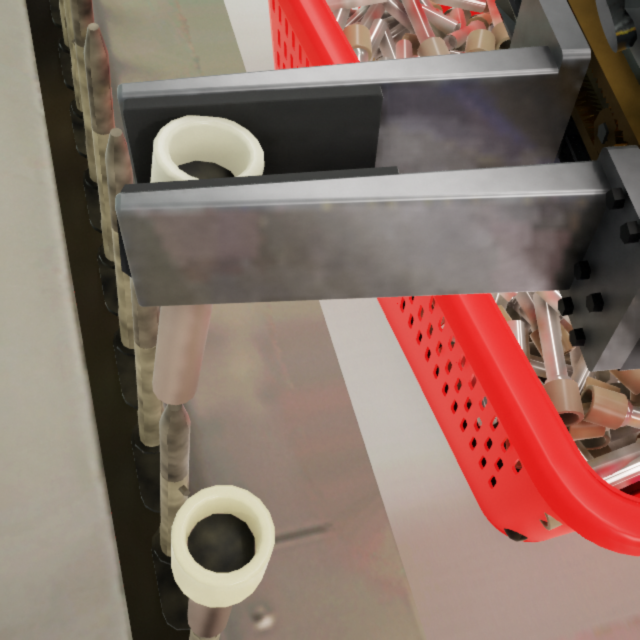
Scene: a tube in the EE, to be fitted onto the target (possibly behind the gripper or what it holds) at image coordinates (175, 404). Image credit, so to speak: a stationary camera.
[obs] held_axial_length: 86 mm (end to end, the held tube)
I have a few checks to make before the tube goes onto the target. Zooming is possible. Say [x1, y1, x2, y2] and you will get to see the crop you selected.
[90, 290, 220, 420]
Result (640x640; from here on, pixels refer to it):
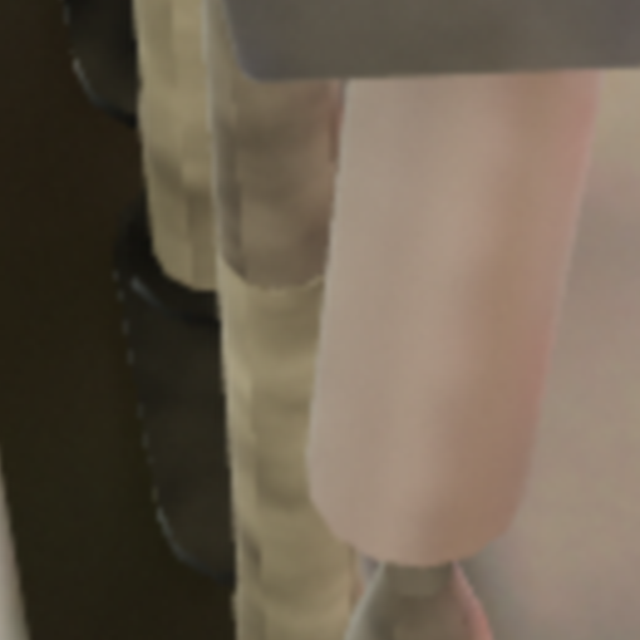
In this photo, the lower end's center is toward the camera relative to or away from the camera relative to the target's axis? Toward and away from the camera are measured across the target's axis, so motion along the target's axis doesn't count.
Away
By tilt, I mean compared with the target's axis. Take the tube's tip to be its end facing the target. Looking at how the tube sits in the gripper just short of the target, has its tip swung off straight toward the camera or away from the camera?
Its tip has swung 6° toward the camera.
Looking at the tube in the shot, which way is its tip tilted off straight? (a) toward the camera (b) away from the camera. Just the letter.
a
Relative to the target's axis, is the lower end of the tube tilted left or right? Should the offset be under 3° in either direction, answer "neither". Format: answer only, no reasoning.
Left
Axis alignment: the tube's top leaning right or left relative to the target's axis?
Right
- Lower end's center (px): (417, 472)
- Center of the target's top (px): (418, 565)
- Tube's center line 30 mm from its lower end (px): (464, 156)
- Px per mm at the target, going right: 17.8
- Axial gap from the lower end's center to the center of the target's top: 9.2 mm
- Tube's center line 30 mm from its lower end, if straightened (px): (419, 209)
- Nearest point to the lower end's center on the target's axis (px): (419, 497)
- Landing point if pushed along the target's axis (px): (416, 541)
